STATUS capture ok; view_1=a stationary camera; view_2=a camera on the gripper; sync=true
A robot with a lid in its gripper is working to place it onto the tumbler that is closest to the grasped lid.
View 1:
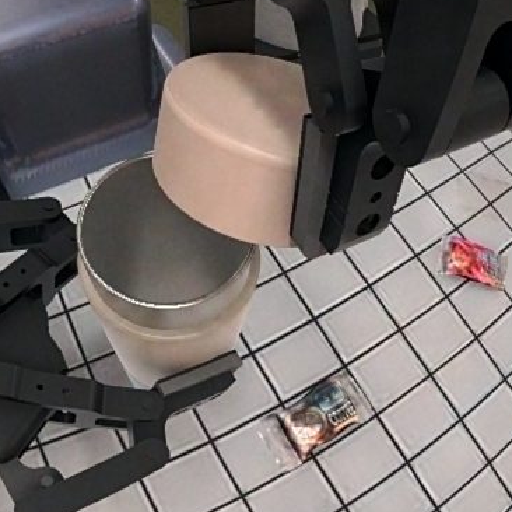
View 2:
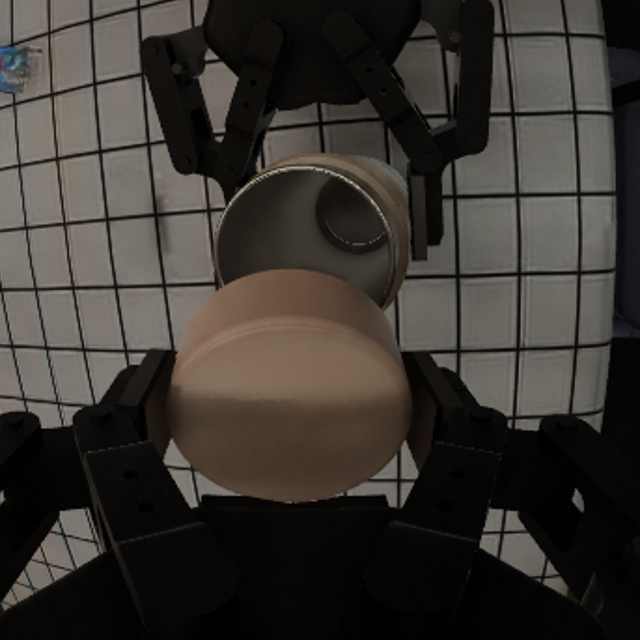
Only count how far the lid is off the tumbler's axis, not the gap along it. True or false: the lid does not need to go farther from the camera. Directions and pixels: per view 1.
True

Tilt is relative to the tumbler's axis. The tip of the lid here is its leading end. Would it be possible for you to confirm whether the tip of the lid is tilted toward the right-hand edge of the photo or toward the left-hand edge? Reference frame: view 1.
It is tilted toward the left-hand edge.

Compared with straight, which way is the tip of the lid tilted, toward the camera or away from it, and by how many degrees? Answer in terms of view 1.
Toward the camera, 19.2°

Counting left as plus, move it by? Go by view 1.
26.5 mm

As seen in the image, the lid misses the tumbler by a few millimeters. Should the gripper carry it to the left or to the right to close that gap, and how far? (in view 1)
To the left, 26.5 mm
